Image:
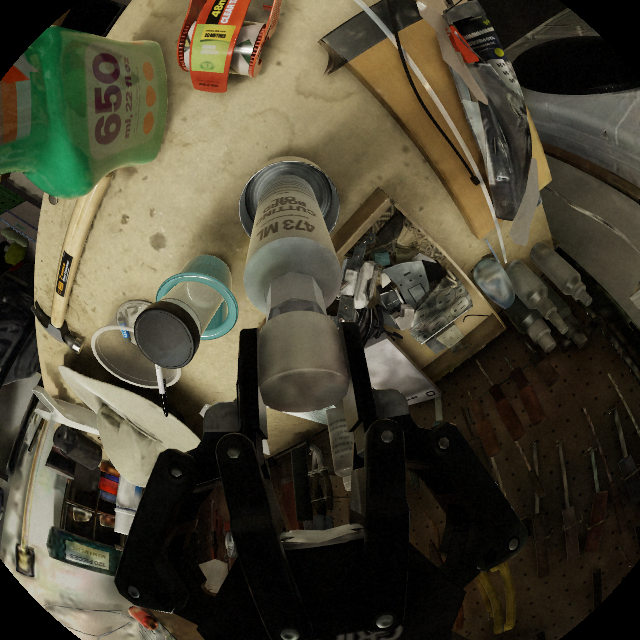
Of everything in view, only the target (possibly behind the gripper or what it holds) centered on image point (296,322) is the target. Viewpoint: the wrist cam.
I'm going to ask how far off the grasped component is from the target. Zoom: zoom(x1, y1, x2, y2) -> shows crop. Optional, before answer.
zoom(190, 260, 350, 420)
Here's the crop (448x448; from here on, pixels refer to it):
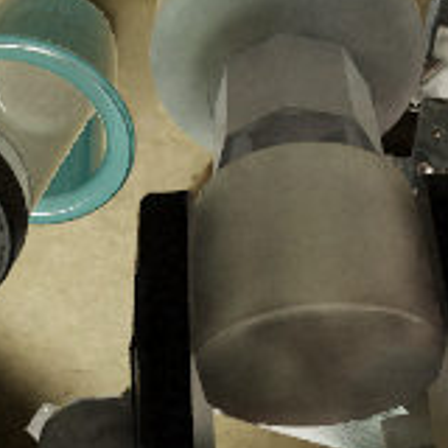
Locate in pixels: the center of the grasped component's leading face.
[304, 219]
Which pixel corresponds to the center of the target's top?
[297, 173]
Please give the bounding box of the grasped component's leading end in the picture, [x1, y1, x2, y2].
[191, 140, 415, 282]
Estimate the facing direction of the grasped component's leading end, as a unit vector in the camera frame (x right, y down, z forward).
[-0.13, -0.74, 0.67]
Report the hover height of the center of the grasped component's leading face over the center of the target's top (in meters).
0.0112
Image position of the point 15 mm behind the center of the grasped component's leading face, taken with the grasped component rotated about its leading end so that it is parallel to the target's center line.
[312, 302]
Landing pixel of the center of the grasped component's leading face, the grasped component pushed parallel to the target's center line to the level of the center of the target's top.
[299, 166]
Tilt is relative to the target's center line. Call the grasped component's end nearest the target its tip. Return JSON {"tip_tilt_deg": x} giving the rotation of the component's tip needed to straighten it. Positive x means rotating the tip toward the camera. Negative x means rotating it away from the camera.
{"tip_tilt_deg": -5}
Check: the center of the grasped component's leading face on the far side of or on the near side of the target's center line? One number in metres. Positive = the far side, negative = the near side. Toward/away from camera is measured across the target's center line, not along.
-0.0016
